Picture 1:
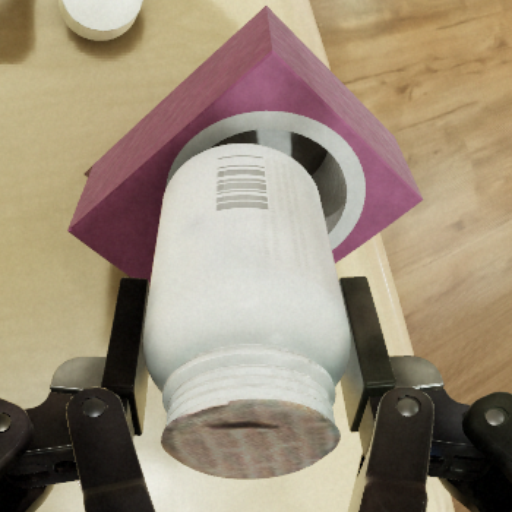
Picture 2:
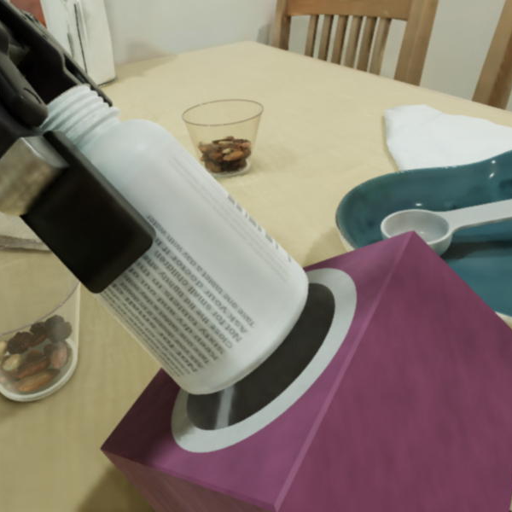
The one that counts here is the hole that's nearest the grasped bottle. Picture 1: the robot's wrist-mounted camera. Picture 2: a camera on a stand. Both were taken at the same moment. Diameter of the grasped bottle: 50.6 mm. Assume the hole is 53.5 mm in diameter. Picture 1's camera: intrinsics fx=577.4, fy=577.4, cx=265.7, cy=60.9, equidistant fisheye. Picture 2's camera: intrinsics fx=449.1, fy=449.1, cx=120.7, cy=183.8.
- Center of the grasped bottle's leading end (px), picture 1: (241, 205)
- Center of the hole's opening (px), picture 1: (266, 199)
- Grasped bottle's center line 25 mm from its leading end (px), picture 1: (243, 257)
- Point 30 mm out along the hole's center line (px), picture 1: (270, 260)
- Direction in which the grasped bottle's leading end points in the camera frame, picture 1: [-0.06, -0.39, 0.92]
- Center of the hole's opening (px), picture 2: (255, 349)
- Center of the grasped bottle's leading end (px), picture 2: (245, 331)
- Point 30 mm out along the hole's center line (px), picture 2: (182, 272)
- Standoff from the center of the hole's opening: 2.8 mm
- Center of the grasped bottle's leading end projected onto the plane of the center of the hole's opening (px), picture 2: (252, 338)
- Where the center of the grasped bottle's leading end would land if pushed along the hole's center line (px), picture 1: (241, 200)
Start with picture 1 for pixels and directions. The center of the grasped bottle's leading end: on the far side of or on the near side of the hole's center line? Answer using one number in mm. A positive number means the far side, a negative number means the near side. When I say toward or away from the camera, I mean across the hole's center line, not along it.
0.1
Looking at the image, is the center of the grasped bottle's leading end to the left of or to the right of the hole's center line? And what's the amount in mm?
Left, 8.1 mm
